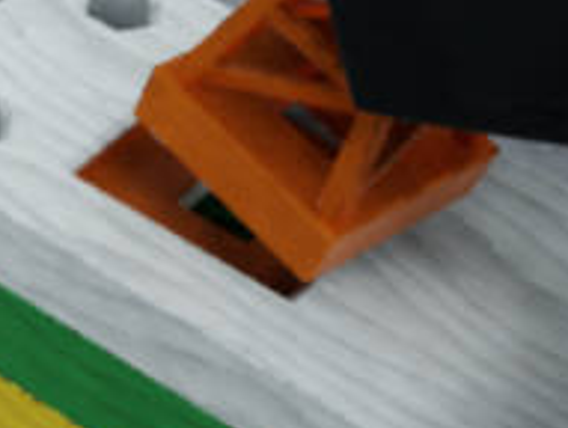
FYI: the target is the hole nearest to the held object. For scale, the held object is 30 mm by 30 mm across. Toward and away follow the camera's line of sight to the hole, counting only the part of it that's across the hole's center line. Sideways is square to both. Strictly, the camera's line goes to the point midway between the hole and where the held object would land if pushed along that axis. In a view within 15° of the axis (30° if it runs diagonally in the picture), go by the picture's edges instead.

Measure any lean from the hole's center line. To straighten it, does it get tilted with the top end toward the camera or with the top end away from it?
Top away
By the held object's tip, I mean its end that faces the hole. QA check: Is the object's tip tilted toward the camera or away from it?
The tip is tilted 3° away from the camera.
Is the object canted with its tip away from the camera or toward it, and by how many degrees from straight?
Tip away from the camera, 3°
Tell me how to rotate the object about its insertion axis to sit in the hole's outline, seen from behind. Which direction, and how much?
Counterclockwise, 12 degrees
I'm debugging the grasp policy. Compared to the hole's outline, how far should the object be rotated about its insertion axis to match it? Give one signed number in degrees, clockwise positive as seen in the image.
-12°
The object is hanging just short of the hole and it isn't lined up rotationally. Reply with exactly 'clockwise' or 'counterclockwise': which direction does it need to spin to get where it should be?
counterclockwise
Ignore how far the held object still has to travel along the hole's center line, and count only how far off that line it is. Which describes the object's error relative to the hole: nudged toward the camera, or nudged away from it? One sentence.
It's nudged toward the camera.
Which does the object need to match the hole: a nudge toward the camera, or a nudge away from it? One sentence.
It needs a nudge away from the camera.
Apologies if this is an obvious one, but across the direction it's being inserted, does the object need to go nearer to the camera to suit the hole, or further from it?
further
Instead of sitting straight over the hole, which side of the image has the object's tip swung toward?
Left
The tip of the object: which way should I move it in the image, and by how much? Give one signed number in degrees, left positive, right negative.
-7°
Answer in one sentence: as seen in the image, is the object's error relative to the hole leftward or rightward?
Its error is rightward.
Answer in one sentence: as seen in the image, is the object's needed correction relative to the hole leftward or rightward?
Its needed correction is leftward.
